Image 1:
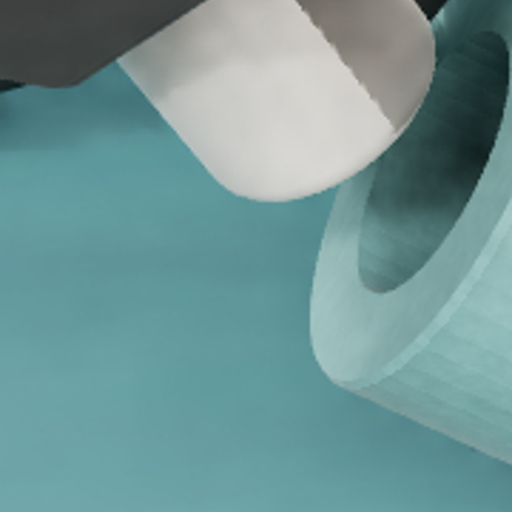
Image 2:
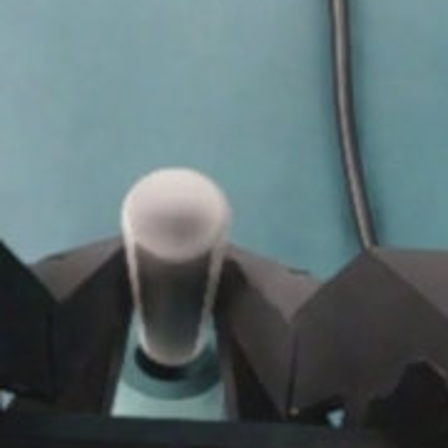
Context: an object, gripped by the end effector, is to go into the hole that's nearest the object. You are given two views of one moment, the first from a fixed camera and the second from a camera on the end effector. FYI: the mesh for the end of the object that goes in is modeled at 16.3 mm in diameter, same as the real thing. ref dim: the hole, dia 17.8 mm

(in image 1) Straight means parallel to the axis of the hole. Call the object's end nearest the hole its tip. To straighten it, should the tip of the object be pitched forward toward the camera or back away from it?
The tip should be pitched forward toward the camera.
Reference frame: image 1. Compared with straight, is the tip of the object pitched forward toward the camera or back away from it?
The tip is pitched back away from the camera.
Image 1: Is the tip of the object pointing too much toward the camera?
No
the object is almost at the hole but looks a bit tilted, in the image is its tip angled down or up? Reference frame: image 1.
its tip is angled down.
